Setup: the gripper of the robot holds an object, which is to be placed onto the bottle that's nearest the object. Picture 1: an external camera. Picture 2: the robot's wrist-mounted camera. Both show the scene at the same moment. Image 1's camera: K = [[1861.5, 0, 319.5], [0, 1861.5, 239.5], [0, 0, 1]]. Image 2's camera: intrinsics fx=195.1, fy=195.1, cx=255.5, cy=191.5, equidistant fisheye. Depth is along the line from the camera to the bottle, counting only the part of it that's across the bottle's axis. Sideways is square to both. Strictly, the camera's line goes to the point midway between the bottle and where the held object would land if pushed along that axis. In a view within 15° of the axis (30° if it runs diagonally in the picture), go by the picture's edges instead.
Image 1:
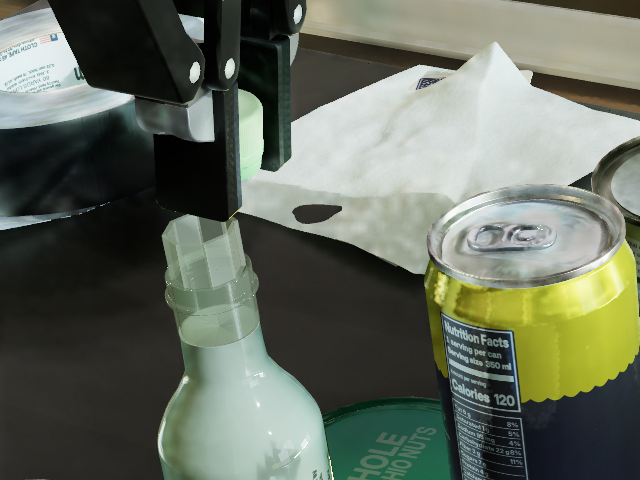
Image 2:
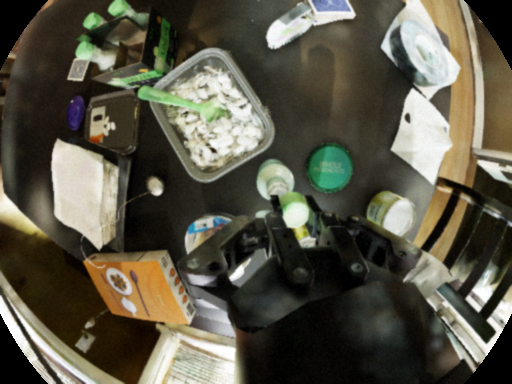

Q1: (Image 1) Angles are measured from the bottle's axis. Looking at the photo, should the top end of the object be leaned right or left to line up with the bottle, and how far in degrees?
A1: Left, 10°
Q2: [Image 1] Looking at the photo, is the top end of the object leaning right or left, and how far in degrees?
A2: Right, 10°
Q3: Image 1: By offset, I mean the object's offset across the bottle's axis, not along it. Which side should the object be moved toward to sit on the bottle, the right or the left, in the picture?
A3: left
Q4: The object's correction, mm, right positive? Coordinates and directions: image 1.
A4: -7.2 mm
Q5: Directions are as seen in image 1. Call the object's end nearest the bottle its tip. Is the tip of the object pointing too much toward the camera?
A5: No
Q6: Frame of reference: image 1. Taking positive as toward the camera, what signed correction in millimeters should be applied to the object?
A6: +5.8 mm
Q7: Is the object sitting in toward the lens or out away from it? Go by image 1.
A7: out
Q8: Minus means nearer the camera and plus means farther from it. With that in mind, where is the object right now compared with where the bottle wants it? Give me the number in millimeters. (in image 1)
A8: +5.8 mm
